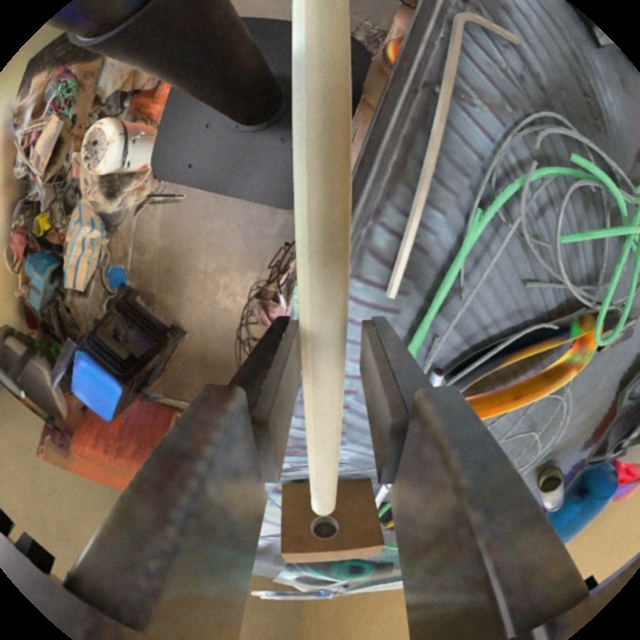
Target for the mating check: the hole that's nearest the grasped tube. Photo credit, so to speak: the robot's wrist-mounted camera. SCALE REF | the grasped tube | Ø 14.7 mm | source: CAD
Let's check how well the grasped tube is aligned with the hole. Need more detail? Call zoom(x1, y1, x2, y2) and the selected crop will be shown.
zoom(240, 450, 380, 590)
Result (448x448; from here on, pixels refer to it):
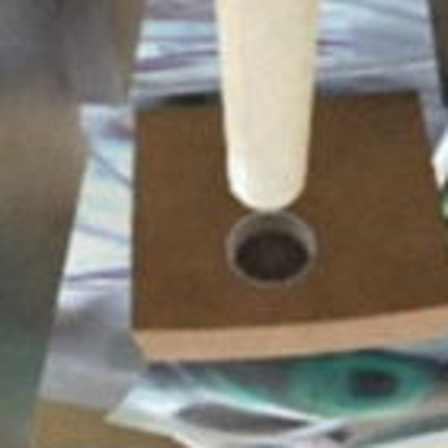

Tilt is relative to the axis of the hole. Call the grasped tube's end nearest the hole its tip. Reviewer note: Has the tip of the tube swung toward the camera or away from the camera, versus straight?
The tip has swung 2° away from the camera.

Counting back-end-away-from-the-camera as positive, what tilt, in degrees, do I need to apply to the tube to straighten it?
2 degrees

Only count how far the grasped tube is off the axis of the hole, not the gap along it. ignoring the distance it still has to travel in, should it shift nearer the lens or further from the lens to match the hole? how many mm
further from the lens, 5.8 mm

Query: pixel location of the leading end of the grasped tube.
(267, 178)

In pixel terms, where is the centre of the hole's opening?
(271, 247)

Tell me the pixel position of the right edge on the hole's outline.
(312, 245)

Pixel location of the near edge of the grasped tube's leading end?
(268, 211)

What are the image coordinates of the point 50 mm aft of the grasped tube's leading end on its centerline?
(267, 59)

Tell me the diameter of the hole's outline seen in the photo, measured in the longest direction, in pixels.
82 px

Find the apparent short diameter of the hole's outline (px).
69 px

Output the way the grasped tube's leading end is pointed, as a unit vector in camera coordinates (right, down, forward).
[0.01, 0.88, 0.48]

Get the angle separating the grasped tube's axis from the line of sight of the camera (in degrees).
23°

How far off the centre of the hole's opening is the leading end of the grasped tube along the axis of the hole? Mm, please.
Hard to tell from this far: probably 38 to 64 mm. A closer look would settle it.

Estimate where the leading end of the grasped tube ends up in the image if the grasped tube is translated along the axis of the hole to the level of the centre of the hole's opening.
(270, 267)

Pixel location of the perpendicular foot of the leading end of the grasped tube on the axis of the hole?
(267, 154)

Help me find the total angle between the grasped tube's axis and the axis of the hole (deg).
2°
